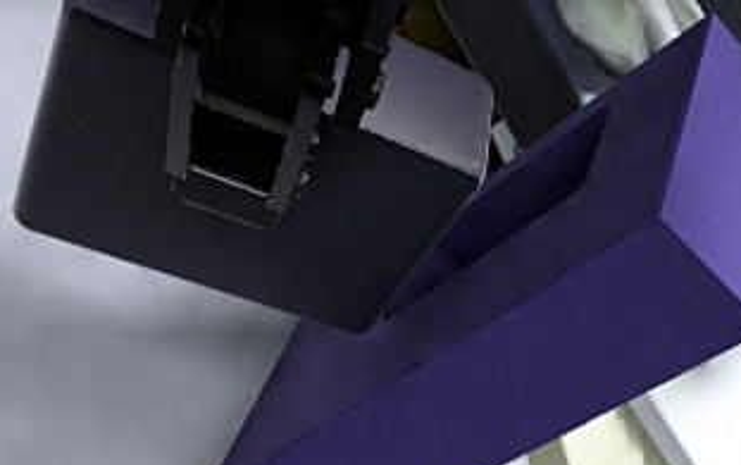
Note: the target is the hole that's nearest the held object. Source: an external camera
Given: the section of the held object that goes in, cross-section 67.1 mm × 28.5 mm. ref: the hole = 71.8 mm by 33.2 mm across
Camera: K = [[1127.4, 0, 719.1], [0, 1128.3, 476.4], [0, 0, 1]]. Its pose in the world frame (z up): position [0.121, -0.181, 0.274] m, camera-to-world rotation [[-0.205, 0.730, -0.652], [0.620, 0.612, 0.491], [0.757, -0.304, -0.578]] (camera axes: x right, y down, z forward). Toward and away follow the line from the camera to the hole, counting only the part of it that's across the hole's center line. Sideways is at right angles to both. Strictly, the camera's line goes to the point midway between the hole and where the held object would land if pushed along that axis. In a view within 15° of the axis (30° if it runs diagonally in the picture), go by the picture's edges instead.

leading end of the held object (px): (428, 220)
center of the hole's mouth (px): (491, 217)
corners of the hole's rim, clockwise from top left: (418, 241), (613, 98), (583, 187), (377, 327)
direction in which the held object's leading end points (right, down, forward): [0.81, 0.25, 0.53]
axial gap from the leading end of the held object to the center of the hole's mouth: 13.5 mm
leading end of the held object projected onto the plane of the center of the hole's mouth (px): (475, 261)
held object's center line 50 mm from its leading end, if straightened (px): (229, 46)
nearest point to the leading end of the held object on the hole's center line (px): (447, 177)

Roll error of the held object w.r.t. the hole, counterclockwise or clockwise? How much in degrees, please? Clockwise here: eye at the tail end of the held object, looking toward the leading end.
clockwise, 3.2 deg

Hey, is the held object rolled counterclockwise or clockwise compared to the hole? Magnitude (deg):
clockwise, 3.2 deg

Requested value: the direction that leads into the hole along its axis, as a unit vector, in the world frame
[-0.08, 1.00, 0.00]

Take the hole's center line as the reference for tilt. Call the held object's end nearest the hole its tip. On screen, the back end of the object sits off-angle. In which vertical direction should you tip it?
Up

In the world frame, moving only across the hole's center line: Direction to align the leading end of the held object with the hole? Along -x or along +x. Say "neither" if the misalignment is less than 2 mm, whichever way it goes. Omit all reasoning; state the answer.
-x

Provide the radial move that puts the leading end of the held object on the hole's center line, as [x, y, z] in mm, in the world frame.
[-16.3, -1.3, -1.3]

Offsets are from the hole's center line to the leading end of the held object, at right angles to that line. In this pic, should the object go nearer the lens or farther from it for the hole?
Farther

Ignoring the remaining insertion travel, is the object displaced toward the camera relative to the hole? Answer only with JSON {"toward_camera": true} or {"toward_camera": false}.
{"toward_camera": true}
